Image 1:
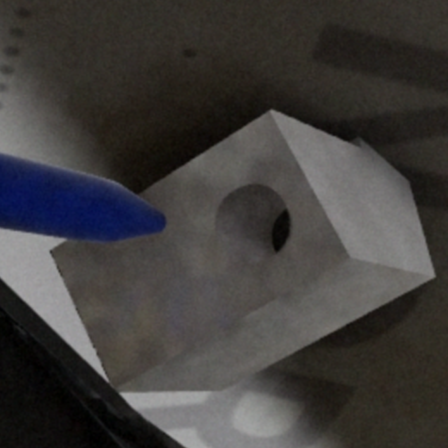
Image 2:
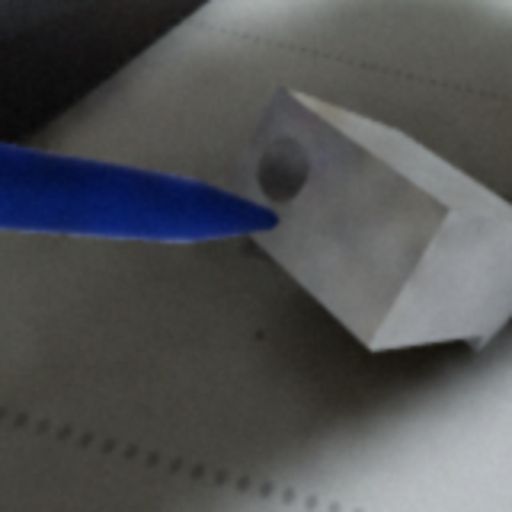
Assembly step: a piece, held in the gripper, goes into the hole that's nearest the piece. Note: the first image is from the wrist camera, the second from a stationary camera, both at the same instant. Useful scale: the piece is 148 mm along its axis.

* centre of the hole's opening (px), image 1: (251, 223)
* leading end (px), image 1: (161, 222)
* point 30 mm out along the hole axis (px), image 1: (116, 190)
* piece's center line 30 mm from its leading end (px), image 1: (6, 192)
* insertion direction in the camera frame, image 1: [0.58, 0.11, 0.81]
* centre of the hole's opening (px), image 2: (282, 169)
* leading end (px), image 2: (275, 220)
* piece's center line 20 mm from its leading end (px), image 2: (123, 201)
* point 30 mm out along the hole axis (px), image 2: (52, 118)
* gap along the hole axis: 5 mm
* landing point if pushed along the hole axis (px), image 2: (304, 224)
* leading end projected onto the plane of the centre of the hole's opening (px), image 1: (182, 227)

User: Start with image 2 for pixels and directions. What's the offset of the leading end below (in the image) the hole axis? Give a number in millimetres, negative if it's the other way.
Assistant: 6

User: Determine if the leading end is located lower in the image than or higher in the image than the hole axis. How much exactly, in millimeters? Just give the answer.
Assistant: lower, 6 mm

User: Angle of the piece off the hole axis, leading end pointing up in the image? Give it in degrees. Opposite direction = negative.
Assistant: -0.1

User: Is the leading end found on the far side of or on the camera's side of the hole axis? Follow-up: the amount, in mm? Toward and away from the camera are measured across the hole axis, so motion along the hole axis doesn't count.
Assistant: camera's side, 5 mm

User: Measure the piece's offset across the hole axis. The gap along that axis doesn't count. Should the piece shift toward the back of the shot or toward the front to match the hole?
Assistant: Toward the back
